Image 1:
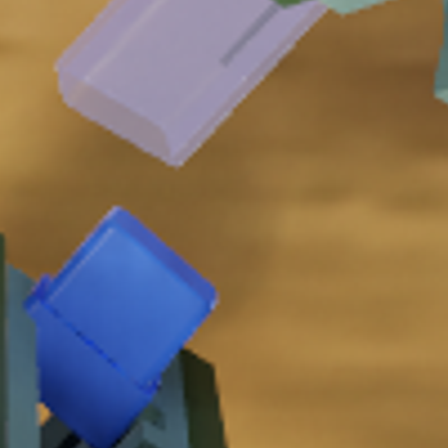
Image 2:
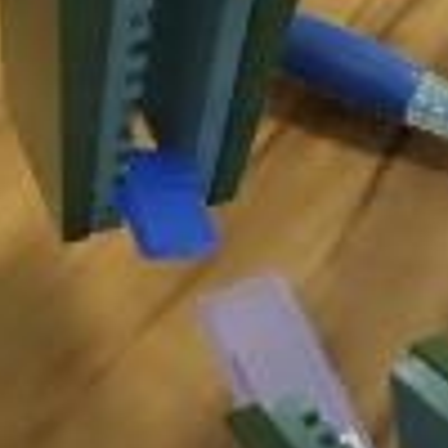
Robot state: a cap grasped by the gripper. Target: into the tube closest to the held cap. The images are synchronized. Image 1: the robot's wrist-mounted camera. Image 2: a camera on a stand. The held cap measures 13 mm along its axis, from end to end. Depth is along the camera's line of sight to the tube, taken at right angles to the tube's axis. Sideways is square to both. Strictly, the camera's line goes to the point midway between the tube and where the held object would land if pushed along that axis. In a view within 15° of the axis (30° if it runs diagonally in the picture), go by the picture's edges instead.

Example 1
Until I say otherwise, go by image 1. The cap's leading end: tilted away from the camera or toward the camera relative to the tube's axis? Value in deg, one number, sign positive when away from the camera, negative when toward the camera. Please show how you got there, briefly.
Leading end at (165, 254)
10 mm back along its center line: (73, 363)
If it were straight, that would be at (72, 354)
The difference has a component of 6.5 px toward the camera
At about 7.19 px/mm, that's 6.5 / 7.19 = 0.9 mm
Its back end leans asin(0.9 / 10) = 5° that way, so its leading end points away from the camera
Answer: 5

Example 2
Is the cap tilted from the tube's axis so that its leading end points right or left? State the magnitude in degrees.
left, 3 deg

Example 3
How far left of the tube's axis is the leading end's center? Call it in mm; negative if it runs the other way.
-8.7

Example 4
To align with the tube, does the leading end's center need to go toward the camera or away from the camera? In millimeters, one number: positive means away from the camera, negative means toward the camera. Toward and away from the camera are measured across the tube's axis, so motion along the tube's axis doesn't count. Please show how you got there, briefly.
Image 1: leading end at (165, 254), tube at (116, 115)
Image 2: leading end at (181, 250), tube at (237, 292)
Let g be the gap along the axis, d the offset away from image 1's camera, and s the offset to the right in image 1
s ≈ 8.7 mm
In image 1 it looks 4.3 mm out along the axis: 0.91 g - 0.41 d + 0.01 s = 4.3
In image 2 it looks -3.5 mm across the axis (right is positive): -0.75 d - 0.66 s = -3.5
Solving: g = 3.3 mm, d = -3.0 mm
Answer: 3.0

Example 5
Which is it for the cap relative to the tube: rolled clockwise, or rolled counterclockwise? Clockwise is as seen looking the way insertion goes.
counterclockwise

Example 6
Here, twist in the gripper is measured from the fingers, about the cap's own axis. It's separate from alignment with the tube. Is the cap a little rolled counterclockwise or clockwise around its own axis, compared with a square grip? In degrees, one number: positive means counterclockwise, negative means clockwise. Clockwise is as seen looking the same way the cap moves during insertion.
21

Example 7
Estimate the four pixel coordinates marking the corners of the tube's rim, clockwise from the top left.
(60, 67), (164, 128), (173, 163), (67, 102)

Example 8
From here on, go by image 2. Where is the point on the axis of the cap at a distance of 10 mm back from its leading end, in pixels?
(150, 178)

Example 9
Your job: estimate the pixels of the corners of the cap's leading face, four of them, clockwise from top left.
(154, 243), (222, 240), (206, 257), (139, 261)

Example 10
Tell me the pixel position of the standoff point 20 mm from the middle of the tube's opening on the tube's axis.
(174, 164)

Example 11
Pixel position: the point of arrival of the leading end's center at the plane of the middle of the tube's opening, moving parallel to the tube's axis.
(192, 274)

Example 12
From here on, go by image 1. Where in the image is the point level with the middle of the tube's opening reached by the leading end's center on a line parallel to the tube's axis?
(196, 221)
